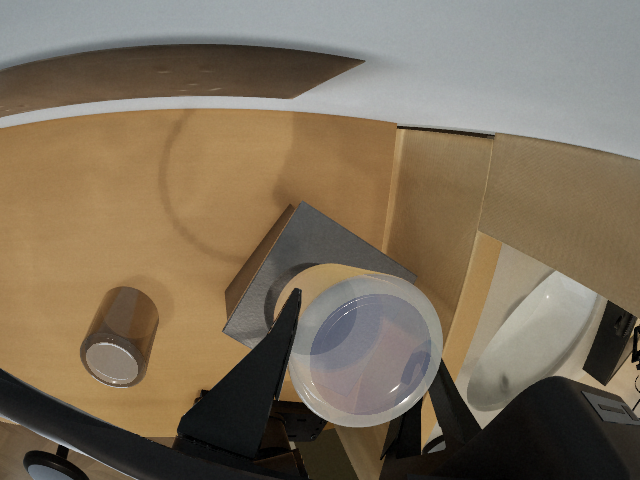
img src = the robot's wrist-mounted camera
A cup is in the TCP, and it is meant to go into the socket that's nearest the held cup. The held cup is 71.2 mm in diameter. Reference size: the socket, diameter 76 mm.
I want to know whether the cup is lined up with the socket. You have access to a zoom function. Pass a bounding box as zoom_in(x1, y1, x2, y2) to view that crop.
zoom_in(210, 230, 420, 440)
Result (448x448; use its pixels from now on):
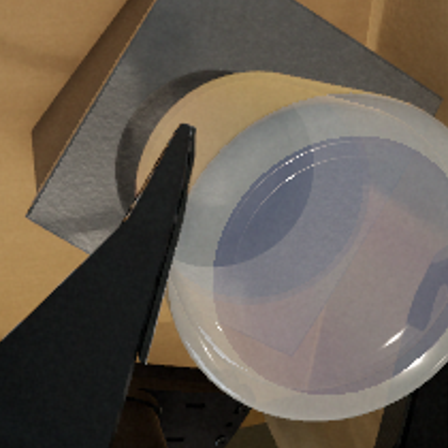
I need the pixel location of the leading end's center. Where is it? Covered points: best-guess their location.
(257, 191)
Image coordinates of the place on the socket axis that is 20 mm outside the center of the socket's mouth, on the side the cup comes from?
(226, 179)
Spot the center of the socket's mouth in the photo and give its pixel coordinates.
(216, 170)
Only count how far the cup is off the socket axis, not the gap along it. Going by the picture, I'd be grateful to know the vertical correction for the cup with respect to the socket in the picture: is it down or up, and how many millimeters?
Down, 2.6 mm
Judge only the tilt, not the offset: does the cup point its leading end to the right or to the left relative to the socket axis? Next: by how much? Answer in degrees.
1° right
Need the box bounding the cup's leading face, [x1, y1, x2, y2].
[136, 71, 370, 304]
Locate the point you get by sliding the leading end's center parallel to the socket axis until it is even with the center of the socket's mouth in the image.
(222, 163)
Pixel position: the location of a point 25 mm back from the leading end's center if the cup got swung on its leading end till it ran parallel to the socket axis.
(279, 209)
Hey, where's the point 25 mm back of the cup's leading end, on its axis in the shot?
(277, 209)
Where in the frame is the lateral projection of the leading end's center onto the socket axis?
(249, 200)
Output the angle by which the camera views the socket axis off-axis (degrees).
13
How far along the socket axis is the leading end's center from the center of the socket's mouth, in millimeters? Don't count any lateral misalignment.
Unclear from nearly end-on: roughly 48 to 75 mm. A look from the side would help.
